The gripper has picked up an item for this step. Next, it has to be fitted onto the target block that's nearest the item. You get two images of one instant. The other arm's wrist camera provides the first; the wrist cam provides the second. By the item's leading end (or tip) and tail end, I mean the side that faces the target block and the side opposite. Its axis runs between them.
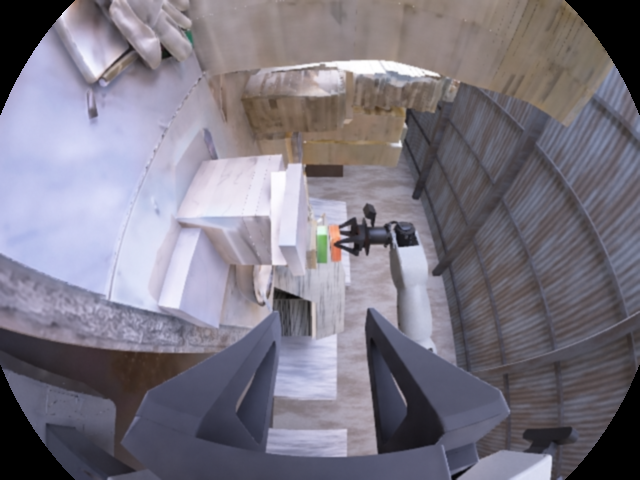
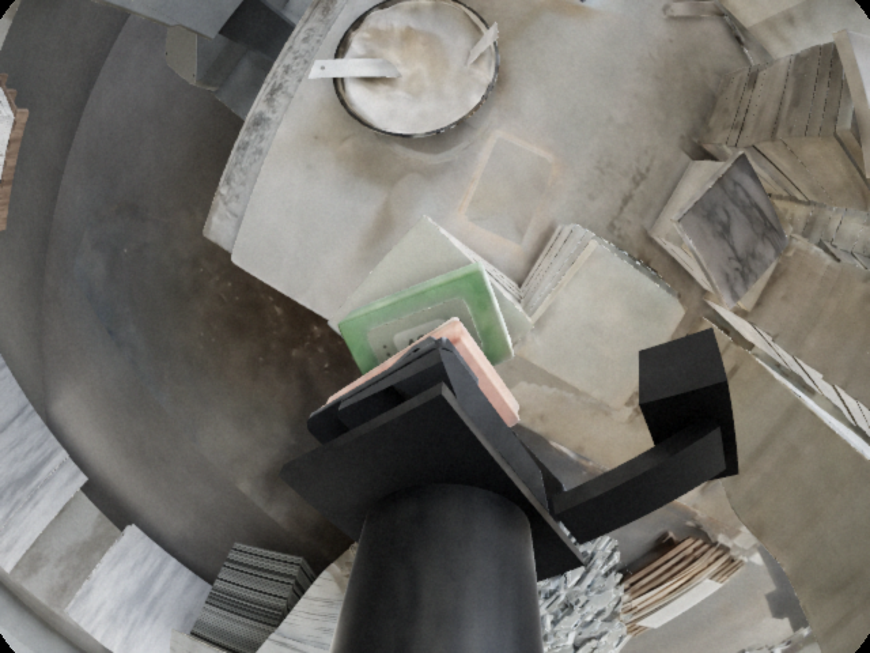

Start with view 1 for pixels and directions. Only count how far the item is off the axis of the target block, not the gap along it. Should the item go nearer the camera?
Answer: Yes

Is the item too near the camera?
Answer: No

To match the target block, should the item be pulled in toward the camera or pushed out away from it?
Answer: Pulled in

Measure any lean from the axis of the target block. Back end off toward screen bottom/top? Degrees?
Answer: Toward screen top, 5.9°
